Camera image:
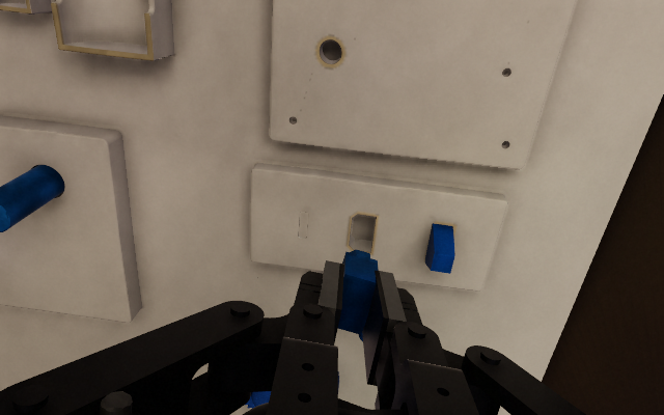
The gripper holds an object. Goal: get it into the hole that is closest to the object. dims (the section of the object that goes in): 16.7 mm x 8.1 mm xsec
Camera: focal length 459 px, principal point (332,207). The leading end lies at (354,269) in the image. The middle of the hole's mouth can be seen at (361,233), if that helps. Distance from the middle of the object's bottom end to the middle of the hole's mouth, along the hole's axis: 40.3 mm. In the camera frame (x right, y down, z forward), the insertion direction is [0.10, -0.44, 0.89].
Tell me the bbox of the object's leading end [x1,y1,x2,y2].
[340, 250, 369, 289]

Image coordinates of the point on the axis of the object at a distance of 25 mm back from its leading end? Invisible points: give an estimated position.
(353,303)

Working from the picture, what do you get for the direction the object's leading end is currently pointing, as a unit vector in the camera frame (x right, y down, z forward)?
[0.05, -0.34, 0.94]

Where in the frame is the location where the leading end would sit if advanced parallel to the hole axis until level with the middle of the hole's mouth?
(358,220)

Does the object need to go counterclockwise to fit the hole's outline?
Yes

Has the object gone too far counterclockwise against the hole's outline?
No

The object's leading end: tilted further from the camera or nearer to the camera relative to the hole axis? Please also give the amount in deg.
further, 7°

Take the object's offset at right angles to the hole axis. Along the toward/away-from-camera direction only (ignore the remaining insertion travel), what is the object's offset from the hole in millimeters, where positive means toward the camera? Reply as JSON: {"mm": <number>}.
{"mm": 7.0}

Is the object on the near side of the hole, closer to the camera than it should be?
Yes

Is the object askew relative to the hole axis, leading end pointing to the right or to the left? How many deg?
left, 2°

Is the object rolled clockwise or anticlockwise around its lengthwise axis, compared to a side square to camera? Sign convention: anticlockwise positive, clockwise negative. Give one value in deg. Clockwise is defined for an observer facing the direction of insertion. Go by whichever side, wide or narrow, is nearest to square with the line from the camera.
-16
